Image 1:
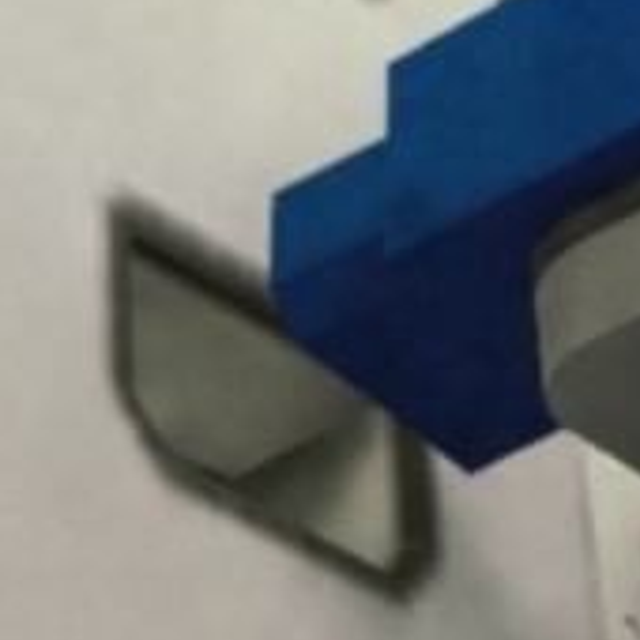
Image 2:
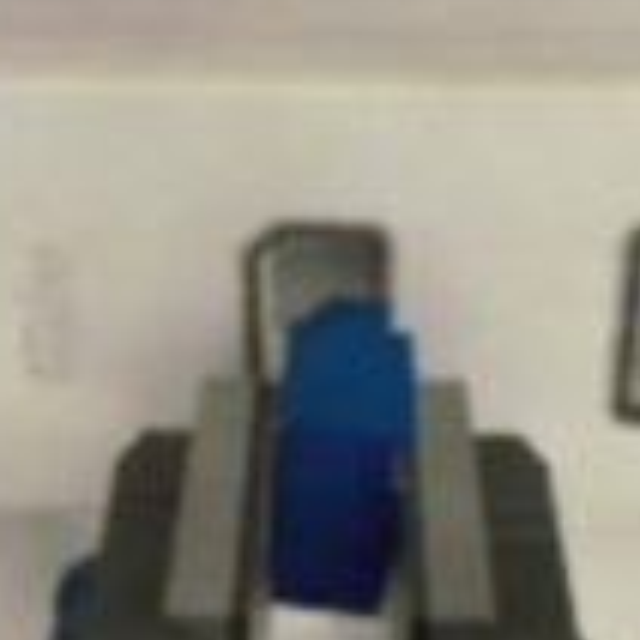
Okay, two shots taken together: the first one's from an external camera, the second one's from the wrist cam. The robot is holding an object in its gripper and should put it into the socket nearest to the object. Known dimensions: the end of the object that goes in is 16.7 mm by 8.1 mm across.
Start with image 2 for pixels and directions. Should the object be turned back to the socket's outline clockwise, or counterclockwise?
counterclockwise
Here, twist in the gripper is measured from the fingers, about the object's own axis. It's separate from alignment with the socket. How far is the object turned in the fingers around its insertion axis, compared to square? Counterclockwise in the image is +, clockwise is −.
-8°
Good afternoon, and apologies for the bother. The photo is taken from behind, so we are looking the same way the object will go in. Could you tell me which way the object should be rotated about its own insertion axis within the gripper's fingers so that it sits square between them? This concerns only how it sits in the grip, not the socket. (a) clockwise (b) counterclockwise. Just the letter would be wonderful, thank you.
b
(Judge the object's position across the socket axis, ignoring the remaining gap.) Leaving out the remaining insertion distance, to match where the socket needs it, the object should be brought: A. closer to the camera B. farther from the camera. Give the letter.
A
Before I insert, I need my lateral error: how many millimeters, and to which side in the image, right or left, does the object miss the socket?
2 mm, right
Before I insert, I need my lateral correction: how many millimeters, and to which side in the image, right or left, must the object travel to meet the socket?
2 mm, left
